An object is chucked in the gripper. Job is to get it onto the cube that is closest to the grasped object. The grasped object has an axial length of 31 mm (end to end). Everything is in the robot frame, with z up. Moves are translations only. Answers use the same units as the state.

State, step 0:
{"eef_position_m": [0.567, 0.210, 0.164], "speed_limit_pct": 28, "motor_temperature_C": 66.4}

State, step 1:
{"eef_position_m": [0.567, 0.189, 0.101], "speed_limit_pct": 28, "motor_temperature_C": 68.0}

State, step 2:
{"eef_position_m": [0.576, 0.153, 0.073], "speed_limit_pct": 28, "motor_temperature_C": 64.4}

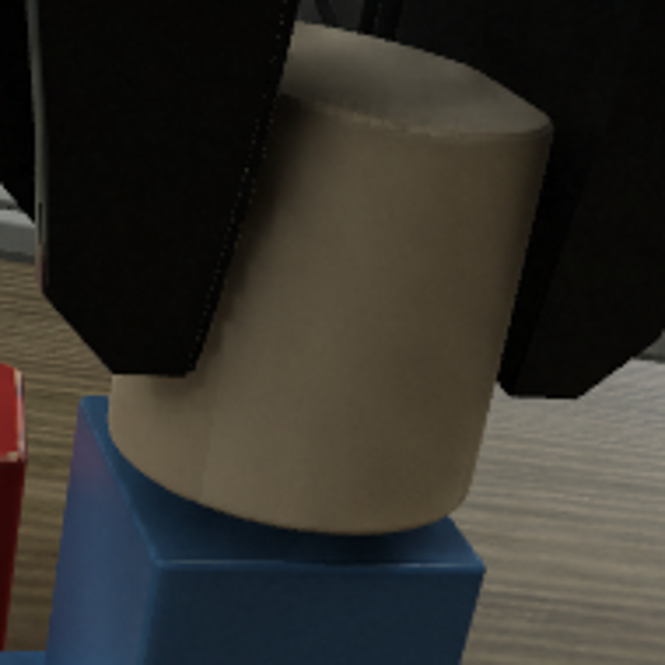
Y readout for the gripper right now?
0.153
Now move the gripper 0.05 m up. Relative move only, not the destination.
[0.000, 0.000, 0.050]
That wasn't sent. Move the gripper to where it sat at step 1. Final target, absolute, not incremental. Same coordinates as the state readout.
[0.567, 0.189, 0.101]
